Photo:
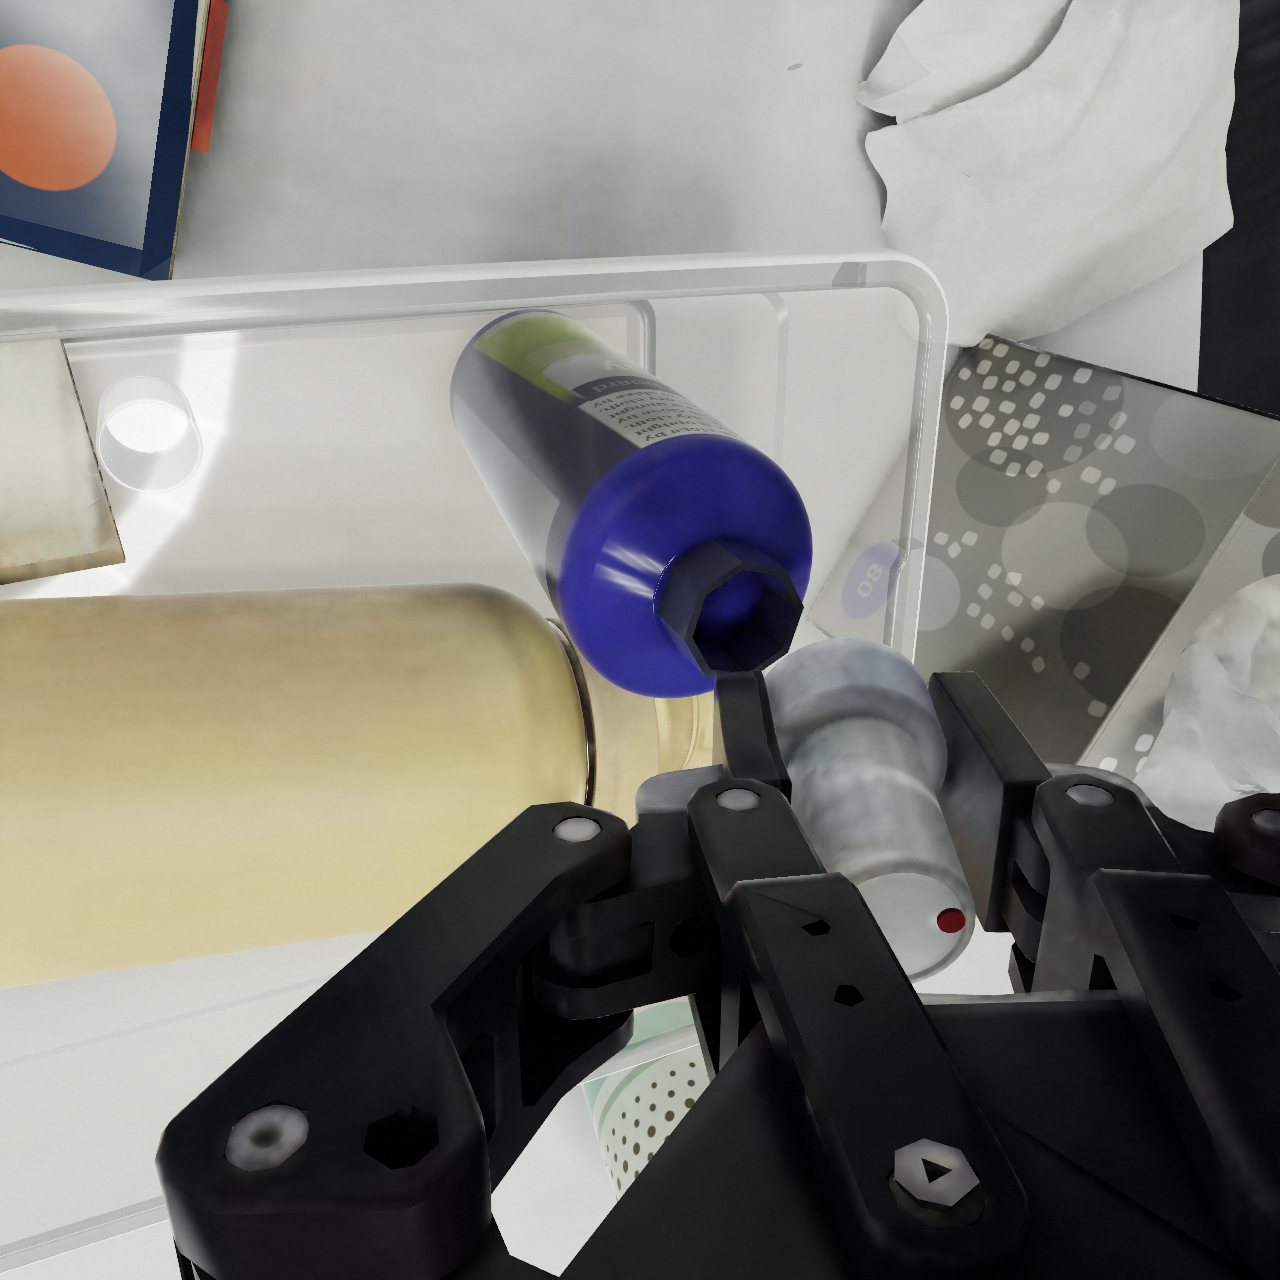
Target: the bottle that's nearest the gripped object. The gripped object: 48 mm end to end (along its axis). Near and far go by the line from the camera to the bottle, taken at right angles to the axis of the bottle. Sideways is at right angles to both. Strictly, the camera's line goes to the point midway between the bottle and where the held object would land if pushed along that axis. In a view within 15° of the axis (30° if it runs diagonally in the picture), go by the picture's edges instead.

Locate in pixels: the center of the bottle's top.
[745, 623]
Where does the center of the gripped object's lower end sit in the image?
[838, 717]
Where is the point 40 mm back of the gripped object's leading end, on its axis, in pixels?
[896, 884]
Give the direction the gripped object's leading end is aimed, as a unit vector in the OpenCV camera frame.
[-0.02, -0.45, 0.89]
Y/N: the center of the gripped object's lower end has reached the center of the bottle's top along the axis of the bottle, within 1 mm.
No
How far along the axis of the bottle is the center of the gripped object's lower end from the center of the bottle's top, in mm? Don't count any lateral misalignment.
26.4 mm
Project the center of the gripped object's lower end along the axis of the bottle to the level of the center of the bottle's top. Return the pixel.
[758, 646]
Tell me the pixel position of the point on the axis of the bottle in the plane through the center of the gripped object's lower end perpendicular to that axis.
[826, 691]
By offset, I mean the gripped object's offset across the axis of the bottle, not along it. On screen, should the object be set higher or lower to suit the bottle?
higher
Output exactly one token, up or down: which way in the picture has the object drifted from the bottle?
down
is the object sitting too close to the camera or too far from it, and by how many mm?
too far from the camera, 5.4 mm
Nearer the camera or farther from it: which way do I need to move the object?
Nearer the camera.
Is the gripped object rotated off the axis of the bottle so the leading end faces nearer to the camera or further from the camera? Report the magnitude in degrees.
Further, 15°
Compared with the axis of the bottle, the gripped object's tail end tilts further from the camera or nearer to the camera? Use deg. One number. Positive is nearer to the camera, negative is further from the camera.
15
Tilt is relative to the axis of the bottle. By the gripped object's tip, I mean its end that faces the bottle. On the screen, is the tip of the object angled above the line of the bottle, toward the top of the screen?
Yes
